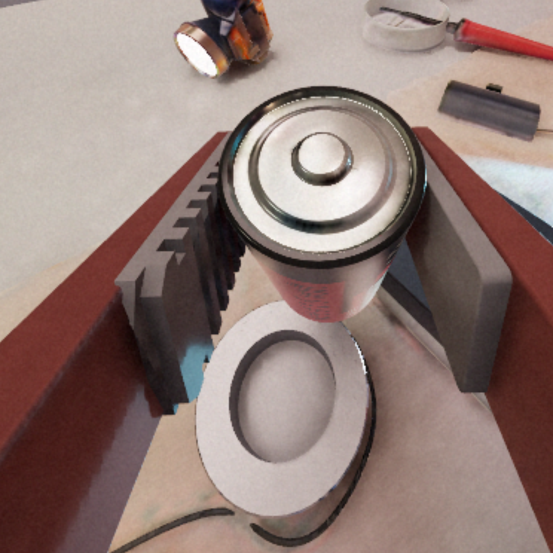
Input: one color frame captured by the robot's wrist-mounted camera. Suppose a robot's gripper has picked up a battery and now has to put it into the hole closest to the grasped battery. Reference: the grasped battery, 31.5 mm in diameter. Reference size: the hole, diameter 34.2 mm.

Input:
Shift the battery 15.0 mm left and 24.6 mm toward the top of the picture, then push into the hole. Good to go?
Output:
Not yet. That move goes the wrong way. Swing the battery's rear end 9.5° toward the top of the picture, pivoting on its leading end. Move the battery 15.0 mm left and 24.6 mm toward the bottom of the picture. Then push it straight in.
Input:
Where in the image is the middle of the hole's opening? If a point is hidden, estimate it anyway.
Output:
(282, 388)
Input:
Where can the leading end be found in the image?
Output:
(328, 261)
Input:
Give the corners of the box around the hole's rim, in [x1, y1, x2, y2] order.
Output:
[228, 329, 335, 462]
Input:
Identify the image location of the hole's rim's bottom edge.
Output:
(276, 463)
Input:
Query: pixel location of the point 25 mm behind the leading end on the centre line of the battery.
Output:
(326, 232)
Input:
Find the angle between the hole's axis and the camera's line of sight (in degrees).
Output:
10.5
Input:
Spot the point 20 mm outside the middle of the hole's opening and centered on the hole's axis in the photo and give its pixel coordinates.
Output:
(274, 376)
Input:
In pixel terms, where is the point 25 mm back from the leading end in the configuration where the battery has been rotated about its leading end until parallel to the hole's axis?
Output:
(326, 215)
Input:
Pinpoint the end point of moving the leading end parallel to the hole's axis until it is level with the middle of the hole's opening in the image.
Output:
(329, 307)
